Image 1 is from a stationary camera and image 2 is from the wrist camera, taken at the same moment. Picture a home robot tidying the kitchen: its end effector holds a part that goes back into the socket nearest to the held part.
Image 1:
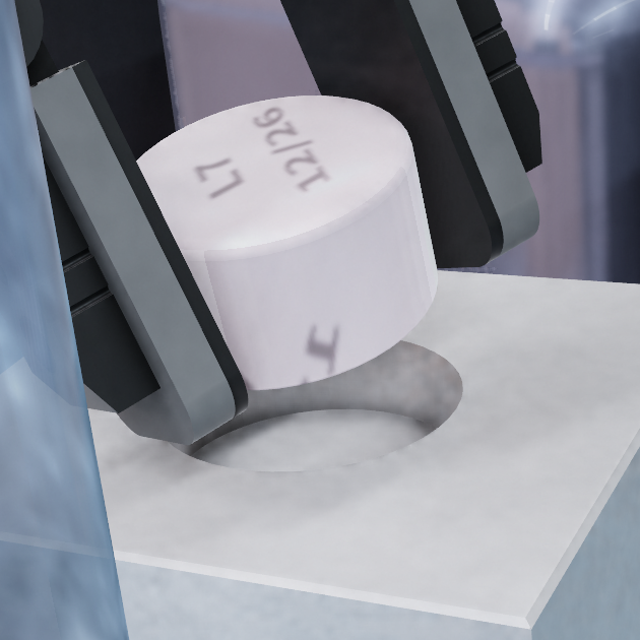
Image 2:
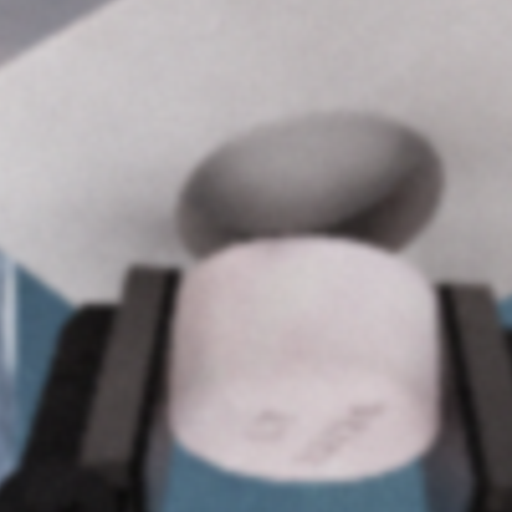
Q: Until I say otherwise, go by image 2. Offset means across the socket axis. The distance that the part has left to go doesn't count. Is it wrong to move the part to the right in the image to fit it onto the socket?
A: No
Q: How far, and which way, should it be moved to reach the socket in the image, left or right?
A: 3.2 mm right
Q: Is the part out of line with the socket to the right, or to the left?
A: left
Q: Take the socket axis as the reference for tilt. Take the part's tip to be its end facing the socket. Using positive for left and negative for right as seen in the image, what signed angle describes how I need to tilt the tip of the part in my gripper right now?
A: 11.1°
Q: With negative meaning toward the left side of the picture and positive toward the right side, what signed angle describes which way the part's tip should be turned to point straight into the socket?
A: -11.1°
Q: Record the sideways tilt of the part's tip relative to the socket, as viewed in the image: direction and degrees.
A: Right, 11.1°
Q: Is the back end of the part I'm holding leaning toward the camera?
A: No.
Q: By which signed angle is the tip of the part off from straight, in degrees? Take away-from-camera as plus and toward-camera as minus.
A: -3.0°
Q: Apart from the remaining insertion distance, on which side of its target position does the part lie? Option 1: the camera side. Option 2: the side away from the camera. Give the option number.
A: 2
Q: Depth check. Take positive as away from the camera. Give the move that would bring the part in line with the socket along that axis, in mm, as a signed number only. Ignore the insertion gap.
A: -2.6
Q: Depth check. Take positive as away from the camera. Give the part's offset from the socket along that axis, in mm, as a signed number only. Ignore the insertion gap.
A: +2.6
